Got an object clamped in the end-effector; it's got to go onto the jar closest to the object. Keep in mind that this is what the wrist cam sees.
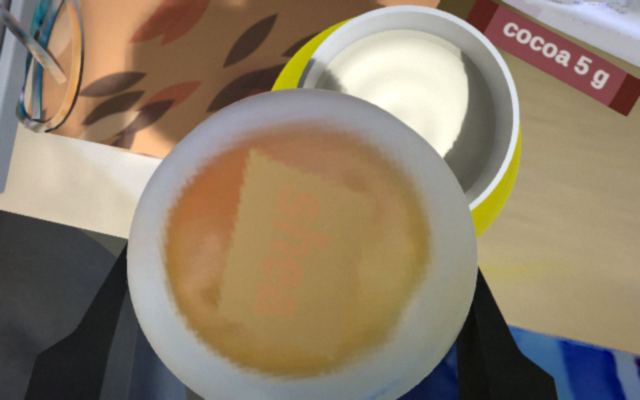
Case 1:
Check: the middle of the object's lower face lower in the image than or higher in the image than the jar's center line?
Lower

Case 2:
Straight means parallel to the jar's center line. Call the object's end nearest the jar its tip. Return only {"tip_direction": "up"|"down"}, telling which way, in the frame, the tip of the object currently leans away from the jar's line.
{"tip_direction": "up"}

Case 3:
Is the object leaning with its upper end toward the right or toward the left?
Its upper end is leaning toward the right.

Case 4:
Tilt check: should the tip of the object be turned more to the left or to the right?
right
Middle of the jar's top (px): (403, 119)
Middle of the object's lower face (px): (303, 247)
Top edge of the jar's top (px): (404, 4)
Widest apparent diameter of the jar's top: 229 px
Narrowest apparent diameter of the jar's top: 223 px
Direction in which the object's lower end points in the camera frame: [-0.04, -0.25, 0.97]
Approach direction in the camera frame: [0.08, -0.06, 0.99]

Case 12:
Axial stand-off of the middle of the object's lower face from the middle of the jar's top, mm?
Unclear from nearly end-on: about 33 to 52 mm. A look from the side would help.
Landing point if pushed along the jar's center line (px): (317, 229)
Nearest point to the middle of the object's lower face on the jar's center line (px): (413, 108)
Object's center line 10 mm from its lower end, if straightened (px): (297, 254)
